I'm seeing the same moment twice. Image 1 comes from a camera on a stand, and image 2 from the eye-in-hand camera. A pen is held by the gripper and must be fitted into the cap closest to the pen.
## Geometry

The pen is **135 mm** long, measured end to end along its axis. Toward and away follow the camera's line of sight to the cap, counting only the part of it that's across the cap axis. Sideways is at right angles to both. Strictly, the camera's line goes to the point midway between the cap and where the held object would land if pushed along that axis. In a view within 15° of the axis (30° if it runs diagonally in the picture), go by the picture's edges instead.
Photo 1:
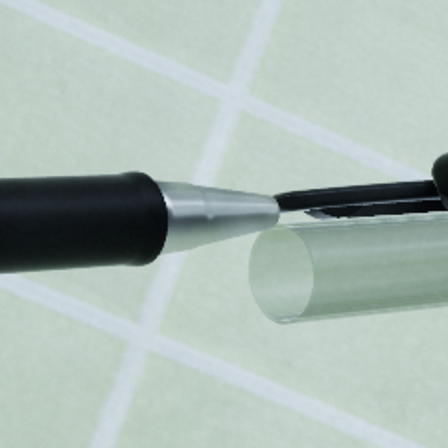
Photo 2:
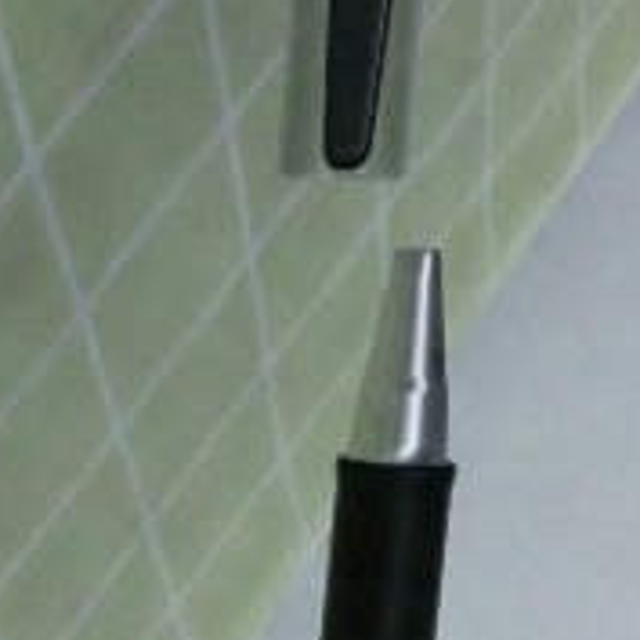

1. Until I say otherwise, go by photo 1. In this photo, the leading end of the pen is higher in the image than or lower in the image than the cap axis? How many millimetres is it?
Higher, 5.9 mm

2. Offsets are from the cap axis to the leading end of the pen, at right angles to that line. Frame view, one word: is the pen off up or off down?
up

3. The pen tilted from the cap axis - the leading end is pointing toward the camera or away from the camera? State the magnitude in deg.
Toward, 0.3°

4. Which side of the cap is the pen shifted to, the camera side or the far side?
The camera side, 5.3 mm.

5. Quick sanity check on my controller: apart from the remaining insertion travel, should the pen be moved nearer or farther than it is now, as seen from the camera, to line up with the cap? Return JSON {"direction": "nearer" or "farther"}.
{"direction": "farther"}
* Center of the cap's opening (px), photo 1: (281, 274)
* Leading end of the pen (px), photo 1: (270, 211)
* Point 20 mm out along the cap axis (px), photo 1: (116, 287)
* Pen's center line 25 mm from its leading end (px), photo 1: (52, 222)
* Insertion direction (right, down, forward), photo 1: [0.71, -0.12, 0.69]
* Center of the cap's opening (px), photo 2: (340, 177)
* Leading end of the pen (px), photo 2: (418, 249)
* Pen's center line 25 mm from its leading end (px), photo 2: (382, 585)
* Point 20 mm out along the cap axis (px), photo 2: (316, 437)
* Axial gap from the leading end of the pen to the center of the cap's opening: 5.3 mm
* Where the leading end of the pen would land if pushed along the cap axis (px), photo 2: (425, 173)
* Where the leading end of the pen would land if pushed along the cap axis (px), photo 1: (313, 209)

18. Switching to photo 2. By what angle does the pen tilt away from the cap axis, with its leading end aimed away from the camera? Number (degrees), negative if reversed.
0.6

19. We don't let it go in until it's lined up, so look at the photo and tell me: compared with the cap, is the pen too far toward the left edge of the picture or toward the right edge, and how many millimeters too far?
Toward the right edge, 5.9 mm
